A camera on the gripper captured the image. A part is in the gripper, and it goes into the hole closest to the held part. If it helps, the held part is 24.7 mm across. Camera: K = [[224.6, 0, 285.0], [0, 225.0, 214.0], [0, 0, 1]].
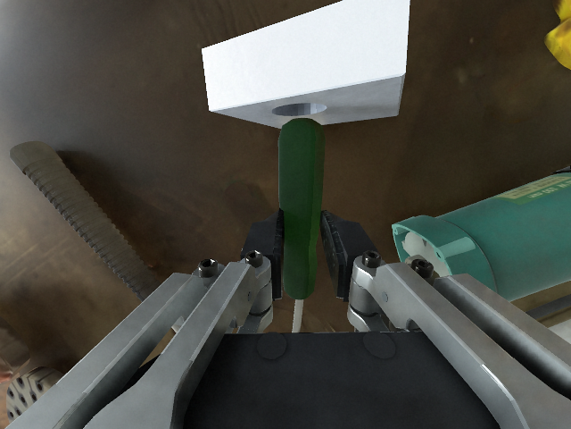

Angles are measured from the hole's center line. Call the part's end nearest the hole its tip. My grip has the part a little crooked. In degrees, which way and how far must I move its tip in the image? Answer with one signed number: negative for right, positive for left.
5°
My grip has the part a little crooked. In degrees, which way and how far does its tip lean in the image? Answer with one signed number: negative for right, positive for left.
-5°
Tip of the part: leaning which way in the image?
Right
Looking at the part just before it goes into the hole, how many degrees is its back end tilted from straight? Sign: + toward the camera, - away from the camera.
+3°
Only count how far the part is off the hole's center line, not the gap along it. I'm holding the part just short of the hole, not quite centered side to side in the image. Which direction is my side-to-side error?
Rightward.
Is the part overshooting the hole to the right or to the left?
right
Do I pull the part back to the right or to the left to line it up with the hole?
left
